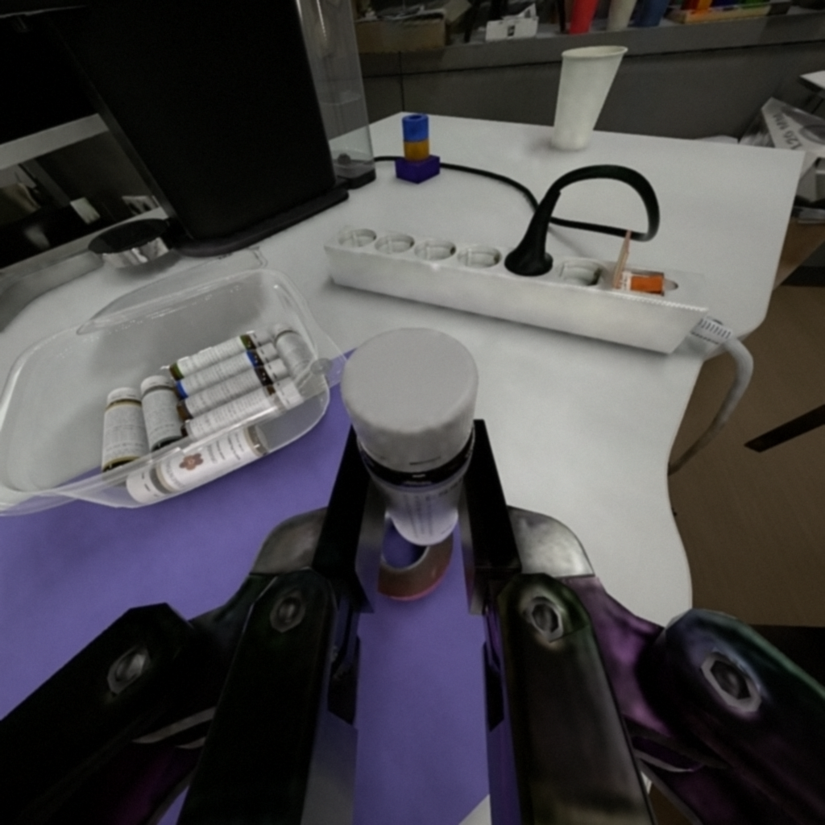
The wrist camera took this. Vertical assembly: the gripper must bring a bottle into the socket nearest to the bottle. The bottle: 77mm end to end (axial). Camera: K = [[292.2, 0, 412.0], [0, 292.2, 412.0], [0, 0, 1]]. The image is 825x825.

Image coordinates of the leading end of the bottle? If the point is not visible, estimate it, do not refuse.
[425, 512]
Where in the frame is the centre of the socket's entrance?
[401, 537]
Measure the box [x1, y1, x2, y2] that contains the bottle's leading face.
[393, 482, 456, 547]
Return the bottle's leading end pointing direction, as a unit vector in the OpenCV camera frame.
[0.07, 0.56, 0.82]
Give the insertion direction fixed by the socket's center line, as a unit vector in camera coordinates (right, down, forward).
[0.07, 0.56, 0.82]
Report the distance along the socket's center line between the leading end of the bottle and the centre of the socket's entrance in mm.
Unclear from nearly end-on: probably 36 to 52 mm. A look from the side would help.
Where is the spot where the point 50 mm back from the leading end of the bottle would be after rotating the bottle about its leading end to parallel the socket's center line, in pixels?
[417, 450]
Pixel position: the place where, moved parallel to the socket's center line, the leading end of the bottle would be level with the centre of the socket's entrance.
[428, 538]
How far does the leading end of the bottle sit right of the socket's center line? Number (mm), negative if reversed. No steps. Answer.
13.1
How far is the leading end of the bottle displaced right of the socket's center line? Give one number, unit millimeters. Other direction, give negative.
13.1
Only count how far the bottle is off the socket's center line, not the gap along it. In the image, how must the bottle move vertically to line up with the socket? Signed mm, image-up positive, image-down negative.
+0.7 mm
